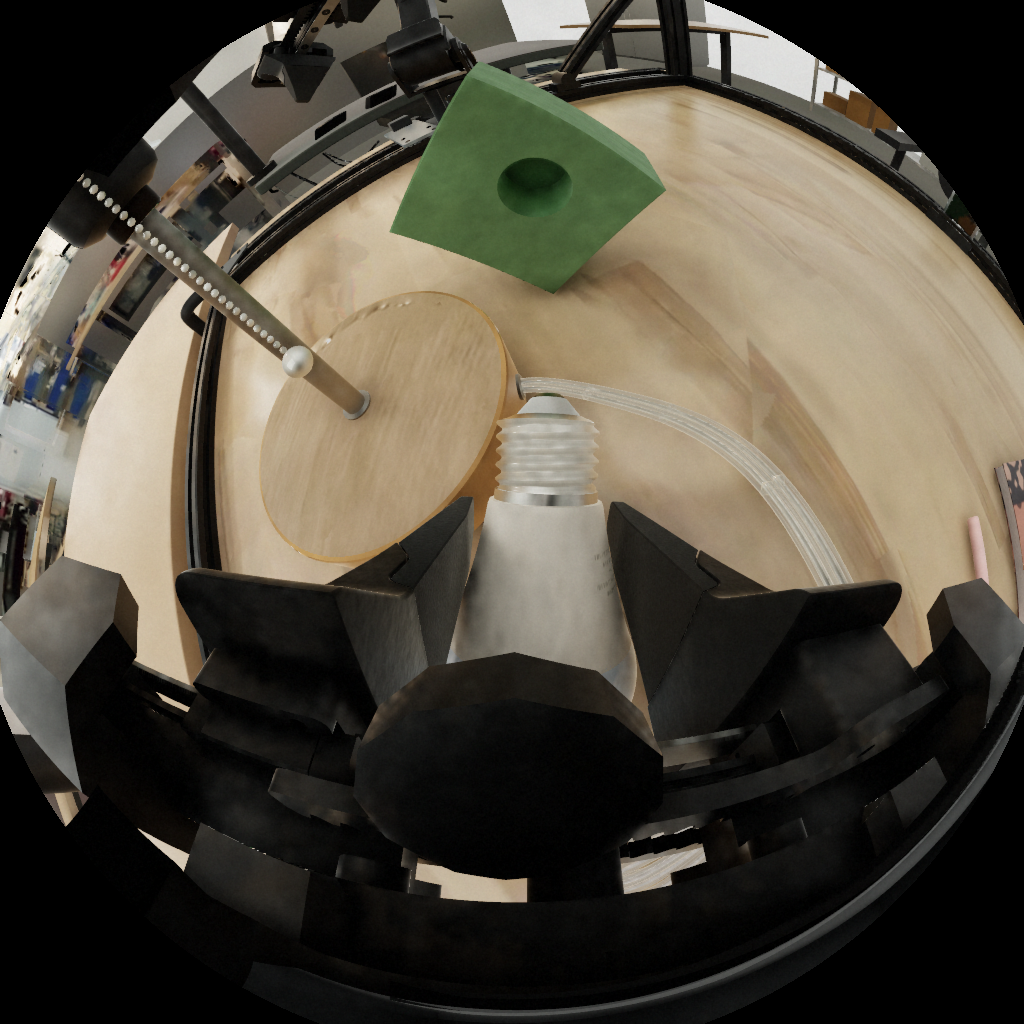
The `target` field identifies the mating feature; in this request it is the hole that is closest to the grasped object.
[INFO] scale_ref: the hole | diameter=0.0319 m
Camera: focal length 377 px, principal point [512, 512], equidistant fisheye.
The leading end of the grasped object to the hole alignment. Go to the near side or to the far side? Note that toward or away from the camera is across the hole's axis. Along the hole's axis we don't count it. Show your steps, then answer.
Leading end at [549, 393], hole at [535, 188]
Gap along the axis ≈ 108.3 mm
Pushed straight in, it lands at [542, 193]
Its miss has a component of 4.7 px to the far side
Scale that way ≈ 1.86 px/mm
Offset = 4.7 / 1.86 = 2.5 mm
Answer: Near side

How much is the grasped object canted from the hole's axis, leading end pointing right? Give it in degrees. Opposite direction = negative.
1

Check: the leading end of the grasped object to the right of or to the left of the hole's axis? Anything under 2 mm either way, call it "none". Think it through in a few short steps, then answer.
Leading end at [549, 393], hole at [535, 188]
Gap along the axis ≈ 108.3 mm
Pushed straight in, it lands at [542, 193]
Its miss has a component of 7.6 px right
Scale that way ≈ 2.36 px/mm
Offset = 7.6 / 2.36 = 3.2 mm
Answer: Right

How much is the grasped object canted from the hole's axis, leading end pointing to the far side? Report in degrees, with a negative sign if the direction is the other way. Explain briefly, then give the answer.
If it were straight, the grasped object would be seen about 58° from end-on
It's seen about 81° from end-on
Its rear end leans 81 - 58 = 23° to the far side, so its leading end points to the near side
Answer: -23
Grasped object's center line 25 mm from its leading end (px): [546, 489]
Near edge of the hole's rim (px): [533, 157]
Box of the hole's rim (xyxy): [497, 157, 572, 217]
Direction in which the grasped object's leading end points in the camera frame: [0.03, -0.99, -0.16]
